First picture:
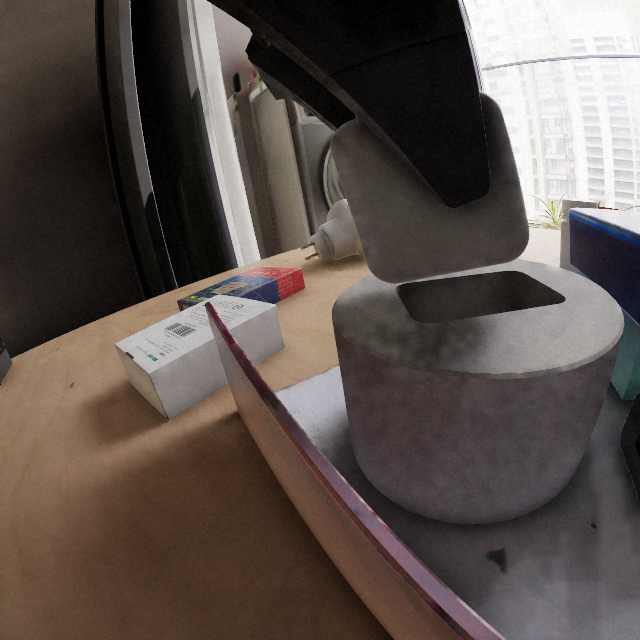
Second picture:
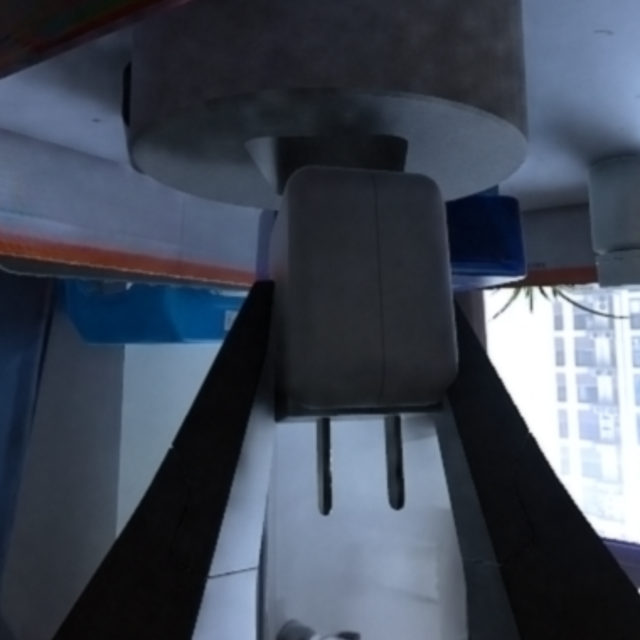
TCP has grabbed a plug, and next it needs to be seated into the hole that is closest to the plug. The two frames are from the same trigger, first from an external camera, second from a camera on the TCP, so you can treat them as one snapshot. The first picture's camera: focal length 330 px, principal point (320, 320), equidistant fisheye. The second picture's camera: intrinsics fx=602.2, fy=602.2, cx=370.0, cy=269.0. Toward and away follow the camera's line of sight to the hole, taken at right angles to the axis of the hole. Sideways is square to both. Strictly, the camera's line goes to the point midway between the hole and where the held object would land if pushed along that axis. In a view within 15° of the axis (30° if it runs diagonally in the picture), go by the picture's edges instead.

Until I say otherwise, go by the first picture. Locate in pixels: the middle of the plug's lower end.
(450, 261)
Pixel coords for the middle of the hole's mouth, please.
(478, 291)
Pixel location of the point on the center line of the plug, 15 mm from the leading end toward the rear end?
(438, 208)
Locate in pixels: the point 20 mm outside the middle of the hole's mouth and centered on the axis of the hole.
(476, 219)
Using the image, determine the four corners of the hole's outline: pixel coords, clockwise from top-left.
(392, 285), (517, 269), (572, 301), (415, 325)
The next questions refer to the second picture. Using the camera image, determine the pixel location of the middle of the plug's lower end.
(346, 201)
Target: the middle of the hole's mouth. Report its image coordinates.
(333, 171)
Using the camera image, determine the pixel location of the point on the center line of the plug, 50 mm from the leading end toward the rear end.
(355, 459)
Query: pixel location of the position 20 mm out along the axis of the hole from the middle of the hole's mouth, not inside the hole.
(334, 262)
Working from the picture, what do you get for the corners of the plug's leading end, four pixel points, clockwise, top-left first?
(295, 157), (436, 167), (383, 233), (273, 228)
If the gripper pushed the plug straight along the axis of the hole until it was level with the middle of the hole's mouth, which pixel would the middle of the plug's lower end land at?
(346, 161)
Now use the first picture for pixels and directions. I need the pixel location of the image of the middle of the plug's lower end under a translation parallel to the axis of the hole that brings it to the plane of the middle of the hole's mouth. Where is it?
(451, 291)
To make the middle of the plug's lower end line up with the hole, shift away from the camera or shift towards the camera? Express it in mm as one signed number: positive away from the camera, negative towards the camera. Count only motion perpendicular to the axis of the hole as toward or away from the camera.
-0.3
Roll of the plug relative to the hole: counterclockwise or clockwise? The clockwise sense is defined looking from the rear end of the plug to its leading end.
clockwise
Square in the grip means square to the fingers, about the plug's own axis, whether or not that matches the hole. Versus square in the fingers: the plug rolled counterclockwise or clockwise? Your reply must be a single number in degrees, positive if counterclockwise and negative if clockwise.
-15
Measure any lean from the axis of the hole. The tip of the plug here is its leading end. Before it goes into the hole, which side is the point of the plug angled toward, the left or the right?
It's angled toward the right.
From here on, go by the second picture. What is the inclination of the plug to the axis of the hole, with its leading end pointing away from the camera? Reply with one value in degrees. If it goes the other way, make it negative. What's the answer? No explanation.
+9
